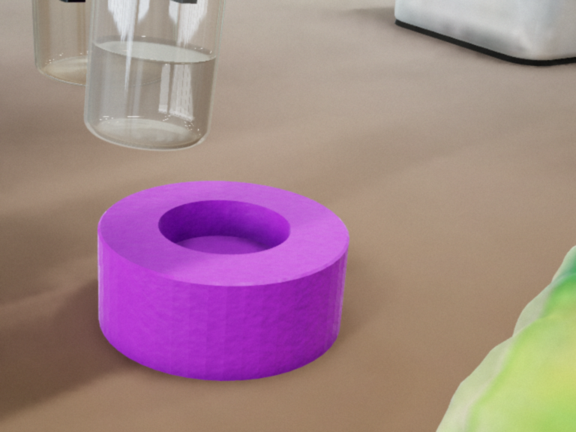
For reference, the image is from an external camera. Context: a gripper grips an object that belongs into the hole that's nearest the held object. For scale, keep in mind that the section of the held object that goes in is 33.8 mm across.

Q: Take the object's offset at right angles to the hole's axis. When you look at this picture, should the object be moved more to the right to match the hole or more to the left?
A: right

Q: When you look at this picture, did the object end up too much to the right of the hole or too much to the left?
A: left

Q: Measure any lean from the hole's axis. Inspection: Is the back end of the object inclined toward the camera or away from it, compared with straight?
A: The back end is inclined 3° away from the camera.

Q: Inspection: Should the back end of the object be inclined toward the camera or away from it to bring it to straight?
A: The back end should be inclined 3° toward the camera.

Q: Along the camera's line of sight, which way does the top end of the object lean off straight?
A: Away from the camera

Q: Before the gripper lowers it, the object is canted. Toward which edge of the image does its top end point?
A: Right

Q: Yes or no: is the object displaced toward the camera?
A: No

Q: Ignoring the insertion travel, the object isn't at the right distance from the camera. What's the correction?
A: Bring it closer to the camera.
